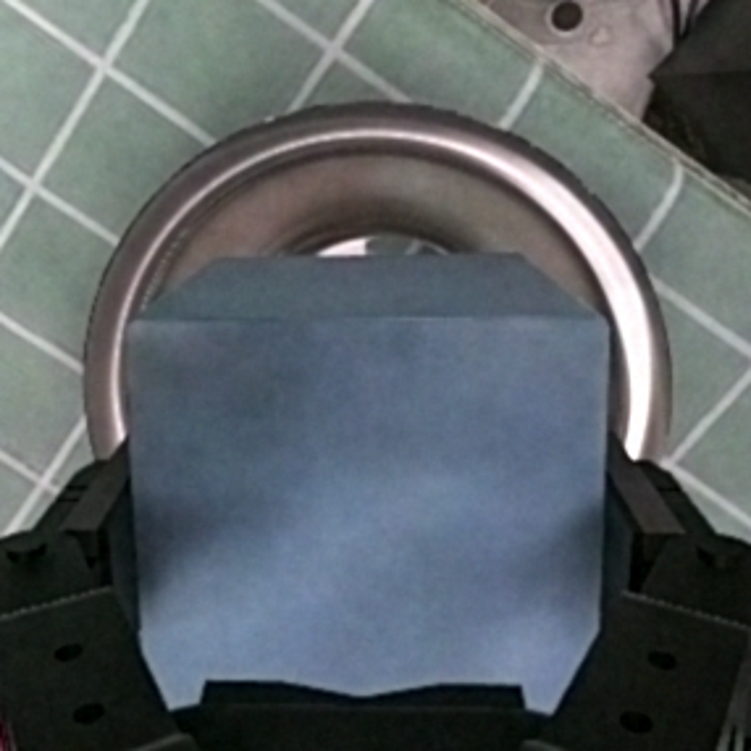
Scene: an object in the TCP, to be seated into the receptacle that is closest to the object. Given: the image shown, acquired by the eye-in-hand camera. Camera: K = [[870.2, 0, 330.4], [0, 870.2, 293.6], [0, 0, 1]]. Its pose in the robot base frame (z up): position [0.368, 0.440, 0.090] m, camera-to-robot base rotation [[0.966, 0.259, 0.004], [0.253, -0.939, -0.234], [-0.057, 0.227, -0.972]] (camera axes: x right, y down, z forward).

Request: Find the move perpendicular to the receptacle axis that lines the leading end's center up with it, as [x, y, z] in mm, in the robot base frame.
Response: [0.6, 0.0, 0.0]
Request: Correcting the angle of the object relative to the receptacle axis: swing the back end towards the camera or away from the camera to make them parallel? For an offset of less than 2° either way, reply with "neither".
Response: away
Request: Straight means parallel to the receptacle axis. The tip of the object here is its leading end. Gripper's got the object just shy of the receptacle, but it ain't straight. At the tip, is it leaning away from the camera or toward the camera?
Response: Away
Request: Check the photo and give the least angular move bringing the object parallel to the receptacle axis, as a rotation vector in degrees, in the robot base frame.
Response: [3, 0, 0]
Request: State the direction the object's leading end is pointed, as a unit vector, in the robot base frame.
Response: [0.00, -0.05, -1.00]
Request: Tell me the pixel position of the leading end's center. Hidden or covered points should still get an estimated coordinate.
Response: [369, 412]
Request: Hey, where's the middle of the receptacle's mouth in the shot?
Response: [372, 403]
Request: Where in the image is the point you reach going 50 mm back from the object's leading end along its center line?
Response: [368, 505]
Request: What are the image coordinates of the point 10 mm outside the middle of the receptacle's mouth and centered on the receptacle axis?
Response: [372, 419]
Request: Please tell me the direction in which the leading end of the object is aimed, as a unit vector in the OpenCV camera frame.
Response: [0.05, -0.18, 0.98]
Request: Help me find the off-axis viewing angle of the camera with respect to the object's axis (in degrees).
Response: 17.9°
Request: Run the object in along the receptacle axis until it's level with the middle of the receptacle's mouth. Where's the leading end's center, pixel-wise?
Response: [369, 402]
